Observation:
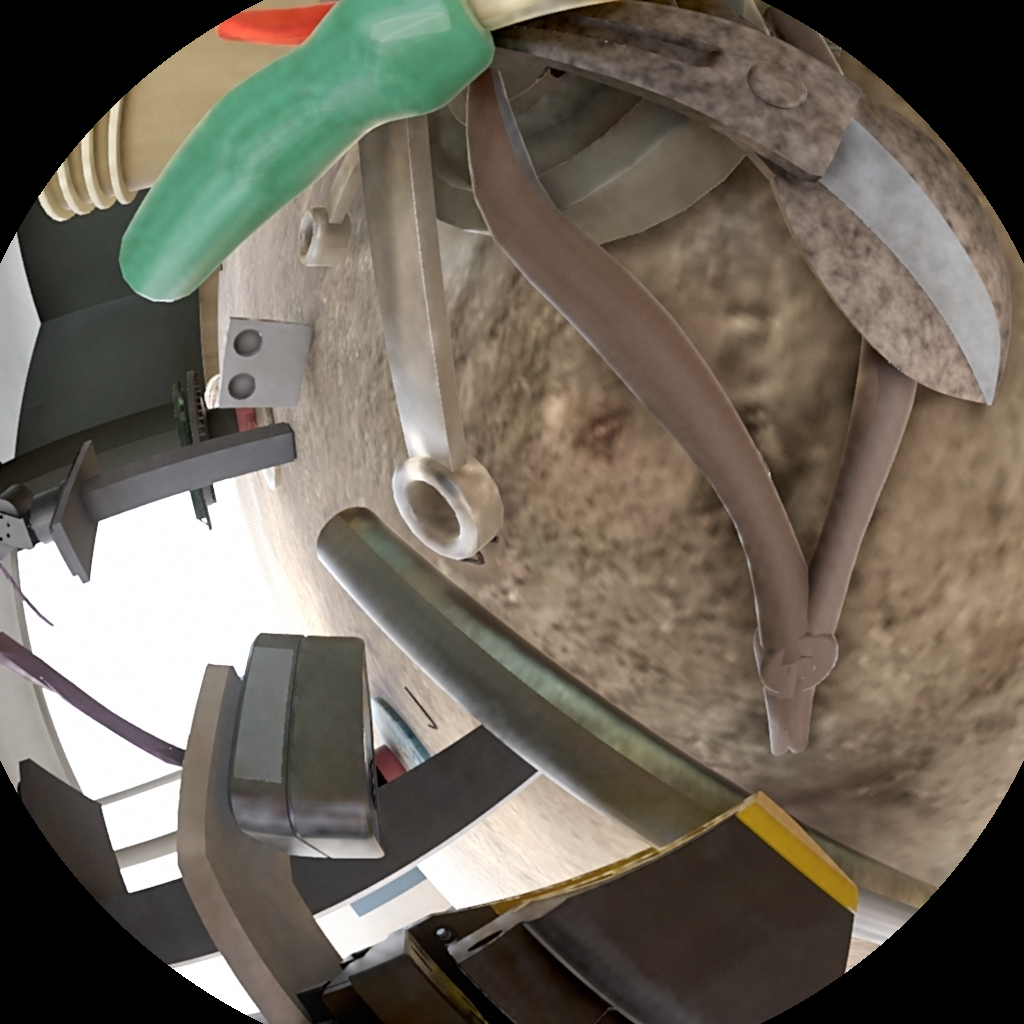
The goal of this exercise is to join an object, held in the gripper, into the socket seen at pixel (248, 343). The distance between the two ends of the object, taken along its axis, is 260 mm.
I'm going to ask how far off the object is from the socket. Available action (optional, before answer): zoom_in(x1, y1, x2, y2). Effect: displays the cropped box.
zoom_in(140, 300, 670, 830)
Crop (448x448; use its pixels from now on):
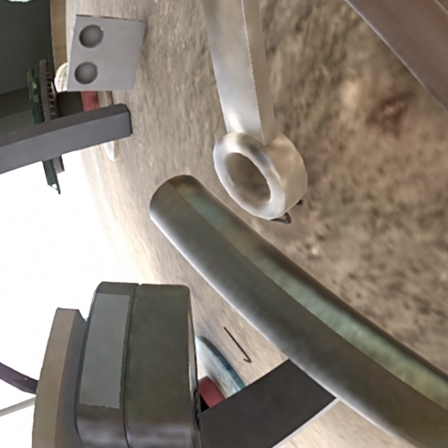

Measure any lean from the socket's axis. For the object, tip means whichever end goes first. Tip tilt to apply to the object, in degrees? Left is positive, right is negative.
-7.9°

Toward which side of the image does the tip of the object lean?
Left

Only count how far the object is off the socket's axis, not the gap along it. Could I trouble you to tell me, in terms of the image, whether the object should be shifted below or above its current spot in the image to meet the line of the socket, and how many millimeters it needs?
Above, 14.5 mm

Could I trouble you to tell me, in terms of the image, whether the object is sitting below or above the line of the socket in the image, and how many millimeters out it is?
Below, 14.5 mm
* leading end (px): (174, 199)
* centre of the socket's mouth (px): (91, 36)
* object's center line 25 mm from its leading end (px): (208, 233)
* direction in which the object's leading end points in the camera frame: [-0.76, -0.49, 0.43]
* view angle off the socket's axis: 13.5 degrees
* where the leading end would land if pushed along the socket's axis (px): (89, 51)
